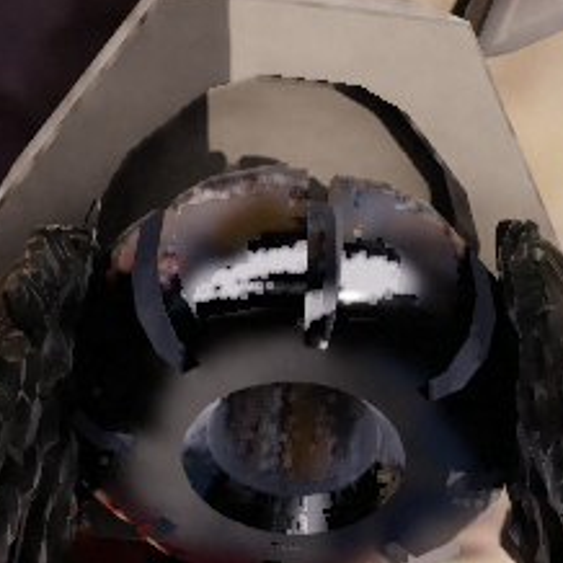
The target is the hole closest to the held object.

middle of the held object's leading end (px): x=295, y=309
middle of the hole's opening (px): x=285, y=274
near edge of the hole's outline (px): x=226, y=82
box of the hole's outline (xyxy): [83, 74, 480, 476]
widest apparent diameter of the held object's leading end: 384 px
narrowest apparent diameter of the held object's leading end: 280 px
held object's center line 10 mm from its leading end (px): x=293, y=402
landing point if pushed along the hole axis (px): x=284, y=274
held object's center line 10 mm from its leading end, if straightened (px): x=309, y=354
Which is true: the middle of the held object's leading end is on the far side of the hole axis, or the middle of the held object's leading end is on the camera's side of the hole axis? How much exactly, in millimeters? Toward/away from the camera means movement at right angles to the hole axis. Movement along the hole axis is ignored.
0.0 mm
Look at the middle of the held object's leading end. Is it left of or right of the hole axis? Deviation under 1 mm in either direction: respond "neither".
neither
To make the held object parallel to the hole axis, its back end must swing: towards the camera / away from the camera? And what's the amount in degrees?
23° towards
